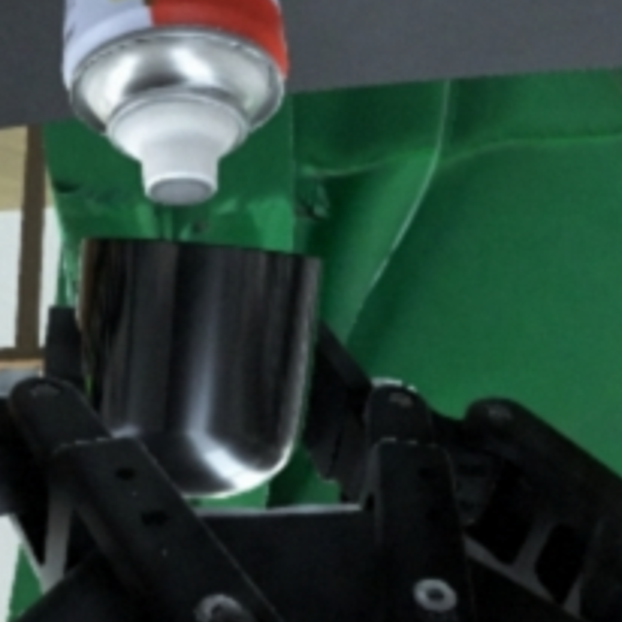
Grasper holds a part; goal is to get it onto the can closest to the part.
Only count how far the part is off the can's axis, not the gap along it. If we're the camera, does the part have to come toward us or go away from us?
toward us
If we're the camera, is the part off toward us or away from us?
away from us
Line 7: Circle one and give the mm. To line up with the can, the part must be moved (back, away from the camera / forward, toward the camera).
Forward, toward the camera, 6.9 mm
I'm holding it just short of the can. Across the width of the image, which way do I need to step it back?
To the left.
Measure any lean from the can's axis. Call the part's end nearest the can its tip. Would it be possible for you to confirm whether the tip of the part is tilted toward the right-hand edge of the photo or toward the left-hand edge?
It is tilted toward the right-hand edge.
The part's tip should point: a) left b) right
a
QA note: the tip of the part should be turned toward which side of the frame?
Left
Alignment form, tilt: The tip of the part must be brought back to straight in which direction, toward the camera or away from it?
The tip must be brought back 17° away from the camera.
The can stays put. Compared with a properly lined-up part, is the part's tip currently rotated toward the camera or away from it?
The tip is rotated 17° toward the camera.
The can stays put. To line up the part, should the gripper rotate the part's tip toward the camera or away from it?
Rotate the tip 17° away from the camera.
